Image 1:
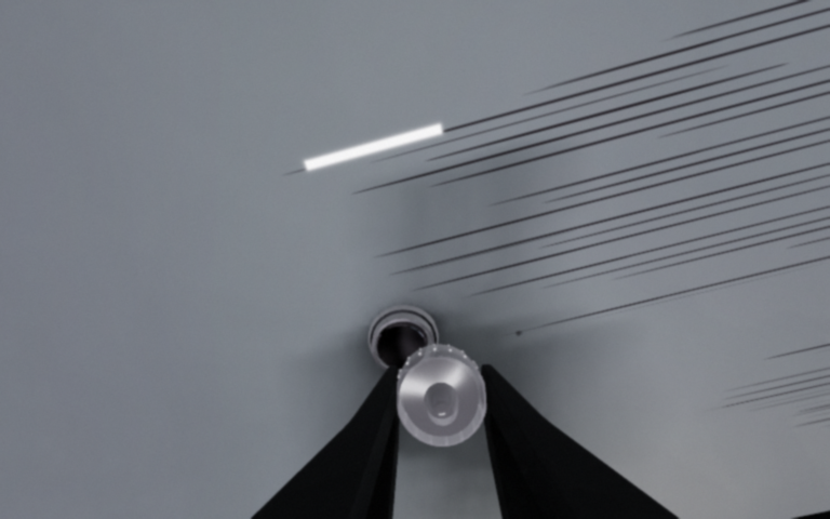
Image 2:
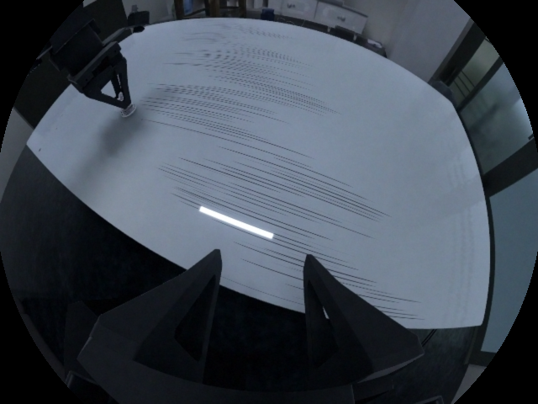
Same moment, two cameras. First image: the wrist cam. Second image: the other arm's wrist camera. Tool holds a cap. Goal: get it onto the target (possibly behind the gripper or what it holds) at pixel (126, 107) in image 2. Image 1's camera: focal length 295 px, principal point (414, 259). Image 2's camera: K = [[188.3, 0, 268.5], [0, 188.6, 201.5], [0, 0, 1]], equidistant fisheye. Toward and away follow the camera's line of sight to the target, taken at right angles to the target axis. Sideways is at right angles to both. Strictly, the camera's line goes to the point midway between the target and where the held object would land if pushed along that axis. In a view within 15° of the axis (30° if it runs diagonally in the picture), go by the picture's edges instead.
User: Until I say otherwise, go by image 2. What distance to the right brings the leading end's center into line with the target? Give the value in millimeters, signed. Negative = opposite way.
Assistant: +4
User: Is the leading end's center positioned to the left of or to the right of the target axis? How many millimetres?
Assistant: 4 mm left
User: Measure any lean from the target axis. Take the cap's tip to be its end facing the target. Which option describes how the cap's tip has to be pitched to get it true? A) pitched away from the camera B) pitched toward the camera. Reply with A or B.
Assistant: A
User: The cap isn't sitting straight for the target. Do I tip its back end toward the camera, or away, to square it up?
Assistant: Toward
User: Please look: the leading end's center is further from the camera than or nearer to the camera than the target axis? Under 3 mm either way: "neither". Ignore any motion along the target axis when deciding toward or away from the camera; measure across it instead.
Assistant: nearer
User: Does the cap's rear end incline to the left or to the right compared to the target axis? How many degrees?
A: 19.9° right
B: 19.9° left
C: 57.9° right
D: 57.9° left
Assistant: A
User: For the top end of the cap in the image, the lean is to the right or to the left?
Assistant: right
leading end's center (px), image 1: (439, 386)
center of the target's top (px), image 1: (401, 348)
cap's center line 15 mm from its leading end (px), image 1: (441, 402)
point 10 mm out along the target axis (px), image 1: (400, 363)
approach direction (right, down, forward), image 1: [-0.02, -0.26, 0.97]
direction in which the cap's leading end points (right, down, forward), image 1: [0.04, 0.10, 0.99]
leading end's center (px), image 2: (122, 106)
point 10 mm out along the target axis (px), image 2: (124, 103)
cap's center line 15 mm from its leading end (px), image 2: (121, 98)
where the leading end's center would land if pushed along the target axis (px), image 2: (126, 112)
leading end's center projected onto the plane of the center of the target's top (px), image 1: (436, 363)
